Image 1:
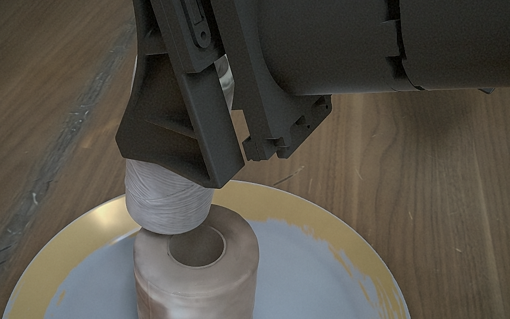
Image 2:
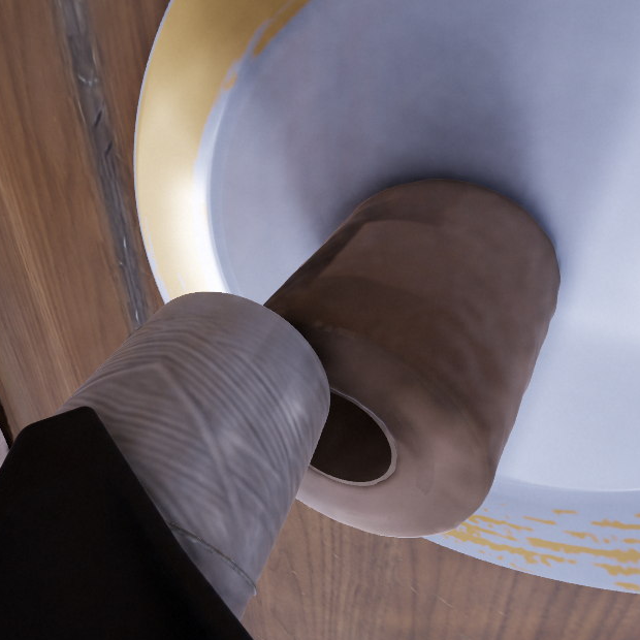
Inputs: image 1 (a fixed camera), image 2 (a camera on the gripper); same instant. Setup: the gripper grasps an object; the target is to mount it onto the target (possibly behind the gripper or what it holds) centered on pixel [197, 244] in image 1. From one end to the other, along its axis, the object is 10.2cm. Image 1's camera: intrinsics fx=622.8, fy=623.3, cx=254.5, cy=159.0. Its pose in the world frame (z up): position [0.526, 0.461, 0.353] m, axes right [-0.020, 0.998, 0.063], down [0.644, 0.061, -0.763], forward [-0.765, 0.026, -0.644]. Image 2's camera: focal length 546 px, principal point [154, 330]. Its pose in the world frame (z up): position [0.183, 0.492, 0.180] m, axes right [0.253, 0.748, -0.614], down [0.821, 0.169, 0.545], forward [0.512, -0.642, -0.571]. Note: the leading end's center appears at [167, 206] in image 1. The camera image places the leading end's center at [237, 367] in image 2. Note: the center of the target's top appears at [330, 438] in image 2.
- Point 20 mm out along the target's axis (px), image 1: [197, 219]
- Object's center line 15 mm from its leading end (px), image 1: [170, 187]
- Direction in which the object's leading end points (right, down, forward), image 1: [-0.18, 0.74, 0.64]
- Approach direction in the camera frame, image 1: [-0.06, 0.76, 0.64]
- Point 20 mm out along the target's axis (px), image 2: [293, 494]
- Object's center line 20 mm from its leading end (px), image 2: [200, 421]
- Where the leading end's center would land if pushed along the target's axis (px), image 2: [250, 353]
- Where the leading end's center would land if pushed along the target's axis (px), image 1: [167, 213]
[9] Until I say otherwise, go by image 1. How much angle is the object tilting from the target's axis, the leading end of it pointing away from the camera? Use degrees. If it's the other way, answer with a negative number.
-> 1
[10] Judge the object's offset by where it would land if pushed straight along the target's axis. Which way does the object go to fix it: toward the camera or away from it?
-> Toward the camera, 24.9 mm.
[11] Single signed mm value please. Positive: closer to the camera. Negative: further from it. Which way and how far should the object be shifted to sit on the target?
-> 24.9
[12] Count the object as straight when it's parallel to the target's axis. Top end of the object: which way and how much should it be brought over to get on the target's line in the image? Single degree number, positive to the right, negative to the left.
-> -7°
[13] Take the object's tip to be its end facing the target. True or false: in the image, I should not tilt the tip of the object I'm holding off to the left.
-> True
